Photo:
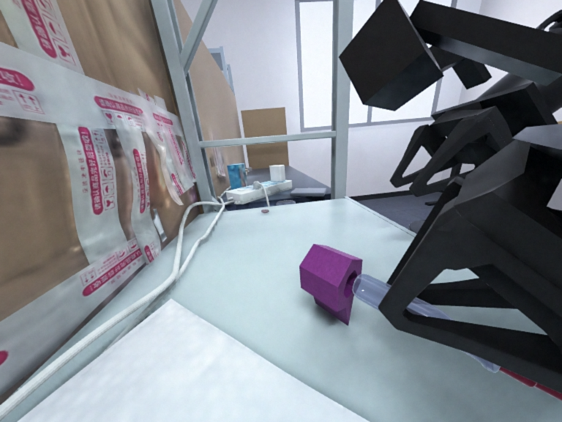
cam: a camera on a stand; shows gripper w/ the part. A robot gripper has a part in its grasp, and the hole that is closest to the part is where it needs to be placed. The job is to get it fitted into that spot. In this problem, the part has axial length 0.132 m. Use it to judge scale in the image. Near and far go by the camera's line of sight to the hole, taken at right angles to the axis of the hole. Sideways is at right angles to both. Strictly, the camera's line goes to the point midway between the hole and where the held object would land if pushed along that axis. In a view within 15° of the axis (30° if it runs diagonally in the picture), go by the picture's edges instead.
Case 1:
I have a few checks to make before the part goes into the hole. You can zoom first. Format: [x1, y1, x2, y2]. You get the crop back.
[320, 240, 430, 350]
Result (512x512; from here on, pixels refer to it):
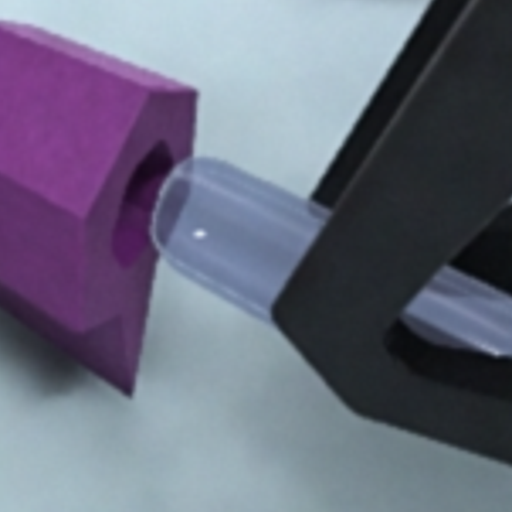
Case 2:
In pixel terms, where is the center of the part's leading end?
(165, 198)
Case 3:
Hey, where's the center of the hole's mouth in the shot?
(144, 204)
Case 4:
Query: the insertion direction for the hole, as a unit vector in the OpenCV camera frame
[-0.68, -0.19, 0.71]
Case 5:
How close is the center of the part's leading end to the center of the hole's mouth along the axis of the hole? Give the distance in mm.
1 mm
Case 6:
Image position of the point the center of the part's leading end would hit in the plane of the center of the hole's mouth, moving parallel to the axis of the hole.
(158, 195)
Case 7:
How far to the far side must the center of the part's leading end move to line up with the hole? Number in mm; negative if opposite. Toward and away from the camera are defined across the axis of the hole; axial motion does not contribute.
-5
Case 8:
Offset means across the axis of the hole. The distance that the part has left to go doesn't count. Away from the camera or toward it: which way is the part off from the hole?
away
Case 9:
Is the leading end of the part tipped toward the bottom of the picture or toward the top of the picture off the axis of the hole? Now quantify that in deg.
up, 1 degree
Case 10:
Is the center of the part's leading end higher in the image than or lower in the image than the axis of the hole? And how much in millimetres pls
higher, 2 mm
